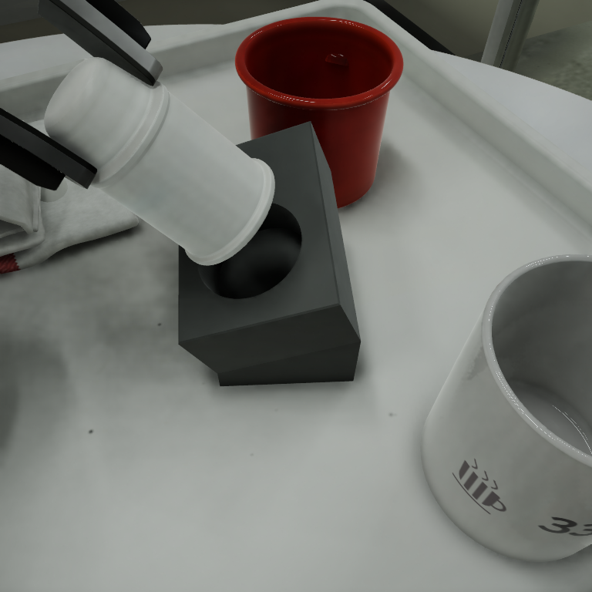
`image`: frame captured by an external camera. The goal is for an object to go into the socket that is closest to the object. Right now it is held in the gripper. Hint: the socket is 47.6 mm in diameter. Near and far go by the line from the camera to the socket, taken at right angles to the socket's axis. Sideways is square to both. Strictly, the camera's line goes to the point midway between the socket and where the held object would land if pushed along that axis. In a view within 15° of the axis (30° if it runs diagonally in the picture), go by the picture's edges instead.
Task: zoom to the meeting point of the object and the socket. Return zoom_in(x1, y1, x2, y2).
zoom_in(100, 60, 460, 420)
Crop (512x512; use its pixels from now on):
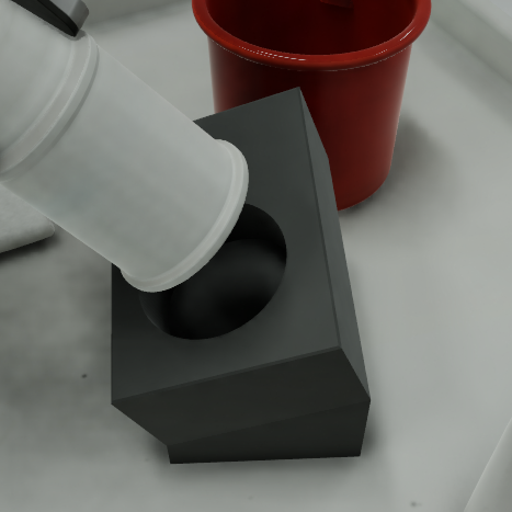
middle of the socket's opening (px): (210,267)
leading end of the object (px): (184,216)
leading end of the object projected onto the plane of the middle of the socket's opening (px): (221,268)
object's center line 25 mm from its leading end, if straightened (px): (141,158)
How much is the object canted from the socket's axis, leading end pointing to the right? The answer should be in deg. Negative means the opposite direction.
15
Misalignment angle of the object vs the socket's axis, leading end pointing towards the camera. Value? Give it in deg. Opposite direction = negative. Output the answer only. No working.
15
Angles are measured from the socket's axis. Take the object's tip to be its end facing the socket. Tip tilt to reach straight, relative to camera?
15° away from the camera.
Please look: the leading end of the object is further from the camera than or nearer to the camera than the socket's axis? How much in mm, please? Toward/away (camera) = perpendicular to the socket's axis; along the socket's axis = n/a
2.7 mm nearer
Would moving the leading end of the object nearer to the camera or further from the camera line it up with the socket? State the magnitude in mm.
2.7 mm further
